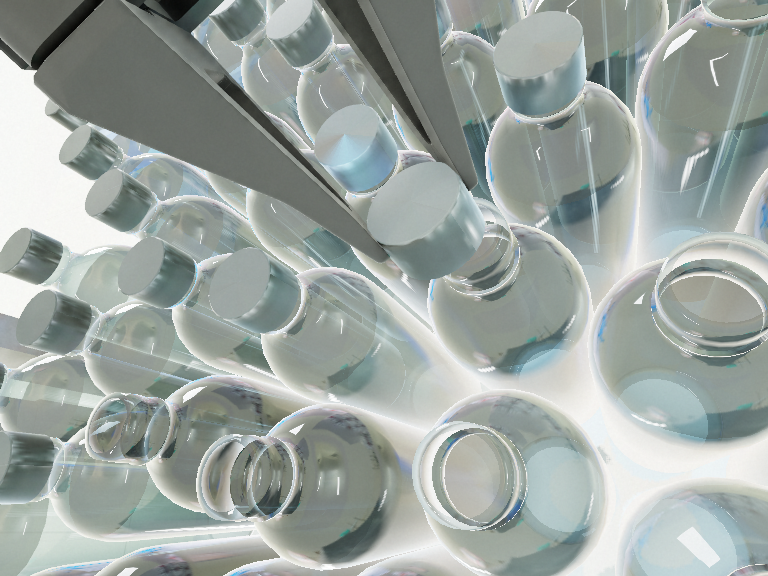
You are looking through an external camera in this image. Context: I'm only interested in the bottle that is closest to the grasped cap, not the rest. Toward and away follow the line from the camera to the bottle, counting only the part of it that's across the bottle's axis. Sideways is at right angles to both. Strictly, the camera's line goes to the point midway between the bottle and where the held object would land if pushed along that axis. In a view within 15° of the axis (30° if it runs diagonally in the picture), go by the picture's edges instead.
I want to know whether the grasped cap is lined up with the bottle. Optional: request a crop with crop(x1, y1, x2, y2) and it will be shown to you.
crop(350, 150, 560, 360)
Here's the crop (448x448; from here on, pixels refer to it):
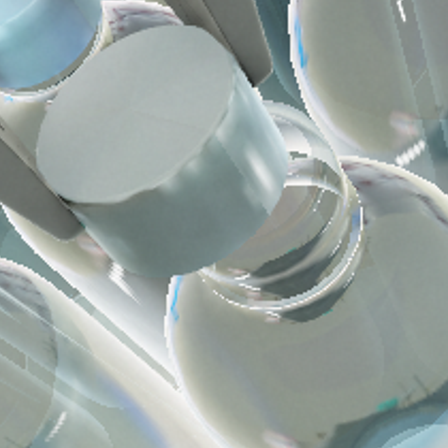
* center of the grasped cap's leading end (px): [188, 188]
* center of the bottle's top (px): [241, 176]
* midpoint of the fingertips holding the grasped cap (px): [156, 147]
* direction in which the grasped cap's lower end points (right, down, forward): [0.52, 0.50, 0.69]
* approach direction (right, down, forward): [0.43, 0.37, 0.82]
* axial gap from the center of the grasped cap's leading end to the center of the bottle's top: 6.0 mm
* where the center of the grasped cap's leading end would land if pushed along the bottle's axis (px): [203, 208]
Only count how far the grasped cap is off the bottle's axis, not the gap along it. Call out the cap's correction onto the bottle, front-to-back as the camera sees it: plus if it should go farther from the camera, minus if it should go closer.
+1.0 mm
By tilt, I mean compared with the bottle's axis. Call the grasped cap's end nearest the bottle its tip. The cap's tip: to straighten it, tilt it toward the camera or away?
Away, by 12°.
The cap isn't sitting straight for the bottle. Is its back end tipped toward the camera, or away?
Away
